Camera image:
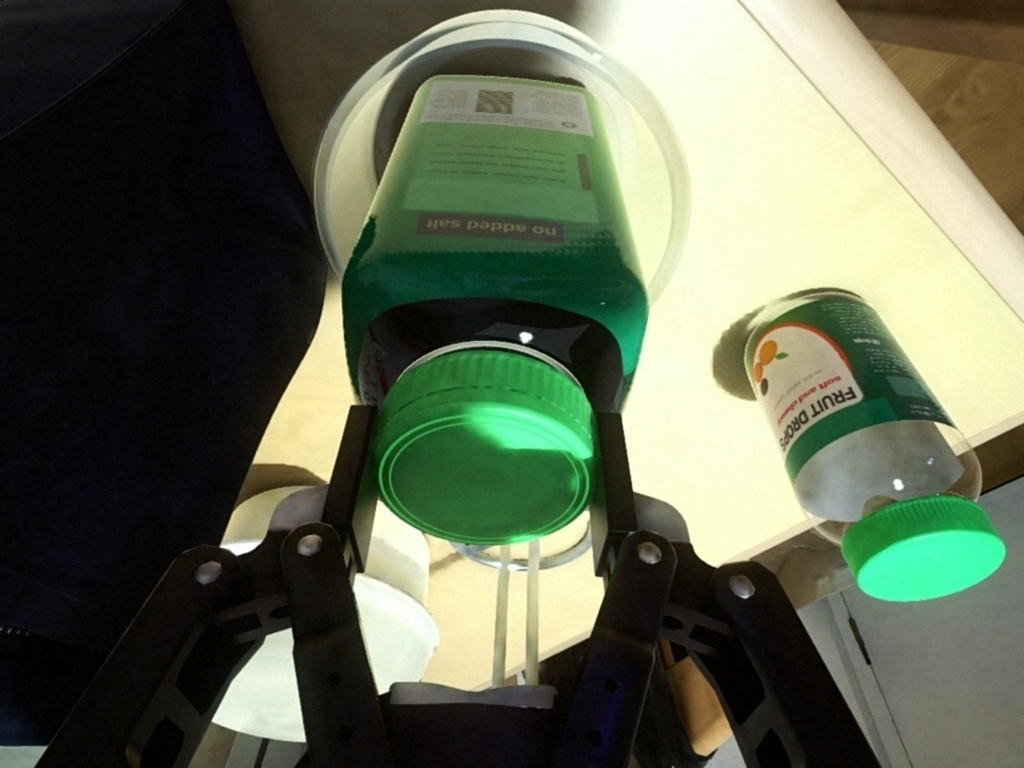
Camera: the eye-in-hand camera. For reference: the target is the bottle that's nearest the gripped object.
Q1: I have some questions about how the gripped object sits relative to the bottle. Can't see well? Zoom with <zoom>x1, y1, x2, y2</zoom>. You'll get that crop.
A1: <zoom>320, 230, 650, 560</zoom>
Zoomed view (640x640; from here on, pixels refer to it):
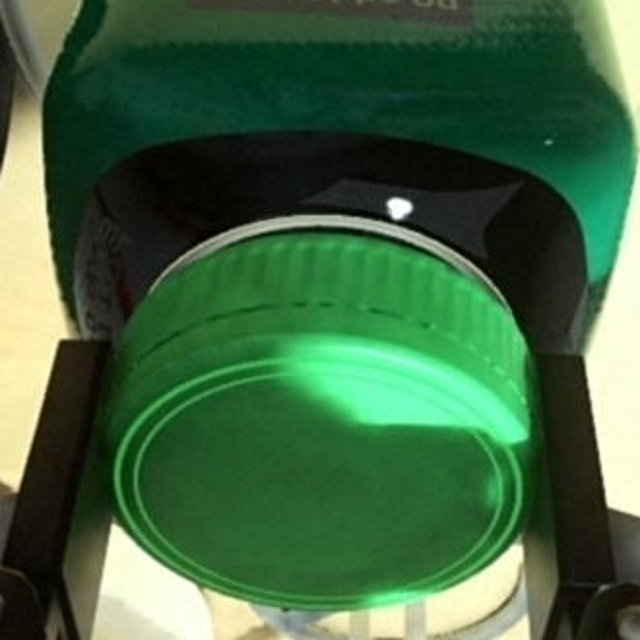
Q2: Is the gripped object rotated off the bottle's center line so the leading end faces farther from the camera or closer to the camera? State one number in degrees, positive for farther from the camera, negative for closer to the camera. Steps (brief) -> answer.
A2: If it were straight, the gripped object would be seen about 48° from end-on
It's seen about 48° from end-on
Its tail end leans 48 - 48 = 0°
=> 0
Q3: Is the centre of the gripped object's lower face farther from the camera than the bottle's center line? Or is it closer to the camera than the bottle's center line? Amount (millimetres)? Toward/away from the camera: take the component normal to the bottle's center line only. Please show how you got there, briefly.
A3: Leading end at [325, 391], bottle at [326, 377]
Gap along the axis ≈ 1.6 mm
Pushed straight on, it lands at [325, 382]
Its miss has a component of 5.0 px farther from the camera
Scale that way ≈ 4.77 px/mm
Offset = 5.0 / 4.77 = 1.0 mm
=> farther, 1.0 mm
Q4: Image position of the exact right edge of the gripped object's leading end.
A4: [531, 403]
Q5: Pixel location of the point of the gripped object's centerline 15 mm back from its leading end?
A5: [319, 475]
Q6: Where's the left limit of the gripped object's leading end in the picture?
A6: [116, 378]
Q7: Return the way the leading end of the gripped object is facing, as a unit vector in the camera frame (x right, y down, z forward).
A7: [0.02, -0.69, 0.73]
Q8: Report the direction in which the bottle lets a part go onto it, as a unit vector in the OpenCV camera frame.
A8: [0.02, -0.69, 0.73]
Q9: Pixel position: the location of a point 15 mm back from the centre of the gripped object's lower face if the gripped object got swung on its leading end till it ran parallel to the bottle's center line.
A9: [319, 475]
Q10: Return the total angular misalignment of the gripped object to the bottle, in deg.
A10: 0°
